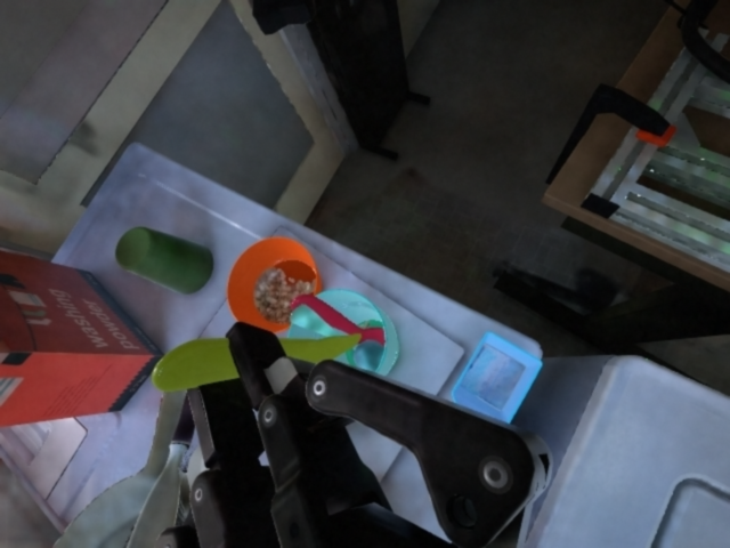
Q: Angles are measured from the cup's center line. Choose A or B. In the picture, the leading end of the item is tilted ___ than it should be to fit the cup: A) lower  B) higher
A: B
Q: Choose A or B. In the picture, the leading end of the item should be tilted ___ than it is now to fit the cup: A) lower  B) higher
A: A
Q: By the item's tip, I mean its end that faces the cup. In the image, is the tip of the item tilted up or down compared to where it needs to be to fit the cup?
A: up
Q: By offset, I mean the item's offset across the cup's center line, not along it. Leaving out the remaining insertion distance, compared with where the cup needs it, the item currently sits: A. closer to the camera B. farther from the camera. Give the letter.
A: A
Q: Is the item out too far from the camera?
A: No
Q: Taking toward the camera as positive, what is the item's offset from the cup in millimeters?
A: 21.2 mm
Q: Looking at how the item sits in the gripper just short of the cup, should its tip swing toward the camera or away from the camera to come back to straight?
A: Its tip should swing 4° away from the camera.
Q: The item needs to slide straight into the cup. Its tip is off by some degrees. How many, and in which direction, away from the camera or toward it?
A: 4 degrees, toward the camera.
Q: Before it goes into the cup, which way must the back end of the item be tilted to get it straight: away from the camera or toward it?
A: The back end must be tilted 4° toward the camera.
